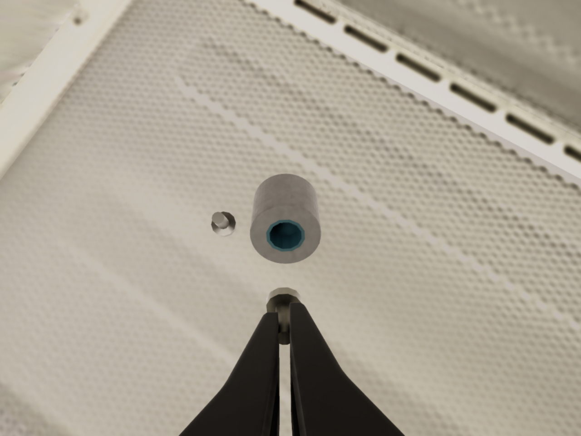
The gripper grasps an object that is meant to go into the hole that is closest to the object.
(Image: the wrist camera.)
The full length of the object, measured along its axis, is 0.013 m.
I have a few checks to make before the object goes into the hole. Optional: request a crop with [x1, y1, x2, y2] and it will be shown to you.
[150, 140, 380, 370]
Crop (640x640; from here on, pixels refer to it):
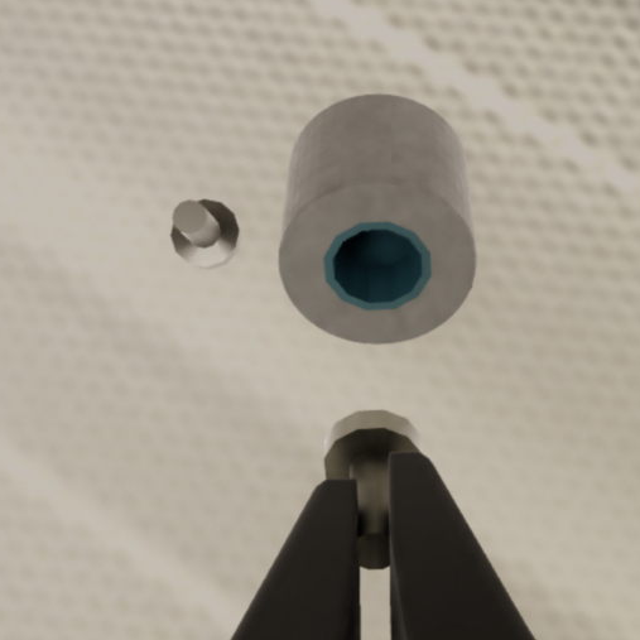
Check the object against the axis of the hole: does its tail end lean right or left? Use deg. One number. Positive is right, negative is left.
1
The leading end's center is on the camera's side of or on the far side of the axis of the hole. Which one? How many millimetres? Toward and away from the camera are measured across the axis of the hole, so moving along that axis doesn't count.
Camera's side, 2 mm
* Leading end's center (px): x=373, y=447
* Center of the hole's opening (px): x=377, y=266
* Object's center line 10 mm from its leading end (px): x=374, y=525
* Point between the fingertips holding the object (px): x=374, y=518
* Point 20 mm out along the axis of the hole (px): x=376, y=378
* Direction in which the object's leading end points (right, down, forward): [-0.02, -0.52, 0.85]
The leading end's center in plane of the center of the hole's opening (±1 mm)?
No
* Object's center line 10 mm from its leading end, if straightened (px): x=372, y=527
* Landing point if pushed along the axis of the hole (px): x=375, y=249
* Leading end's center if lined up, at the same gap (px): x=376, y=467
